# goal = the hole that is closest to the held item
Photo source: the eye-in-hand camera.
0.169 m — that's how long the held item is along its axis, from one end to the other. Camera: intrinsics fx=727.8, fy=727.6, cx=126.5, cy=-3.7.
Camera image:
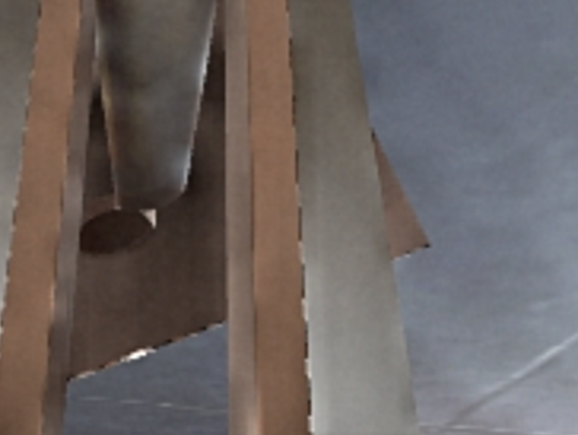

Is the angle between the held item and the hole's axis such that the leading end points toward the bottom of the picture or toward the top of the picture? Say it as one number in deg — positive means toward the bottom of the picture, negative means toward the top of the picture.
11
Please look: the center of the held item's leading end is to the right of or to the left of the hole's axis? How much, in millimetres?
Right, 6 mm
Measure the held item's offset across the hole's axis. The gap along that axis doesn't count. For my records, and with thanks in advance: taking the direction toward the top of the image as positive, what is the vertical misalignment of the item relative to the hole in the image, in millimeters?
+4 mm
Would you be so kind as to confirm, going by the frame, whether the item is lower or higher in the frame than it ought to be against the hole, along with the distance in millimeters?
Higher, 4 mm
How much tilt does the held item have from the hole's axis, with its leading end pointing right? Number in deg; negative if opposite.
1
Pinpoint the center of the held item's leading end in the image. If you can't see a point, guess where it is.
(150, 196)
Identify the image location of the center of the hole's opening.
(112, 223)
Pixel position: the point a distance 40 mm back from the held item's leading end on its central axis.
(158, 43)
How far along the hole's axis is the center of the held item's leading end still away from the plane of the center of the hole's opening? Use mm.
Hard to tell from nearly end-on: probably 0 to 5 mm. A side view would help.
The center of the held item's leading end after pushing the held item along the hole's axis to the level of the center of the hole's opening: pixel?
(150, 196)
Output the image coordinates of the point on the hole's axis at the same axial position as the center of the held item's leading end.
(112, 223)
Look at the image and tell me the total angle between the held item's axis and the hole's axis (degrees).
11°
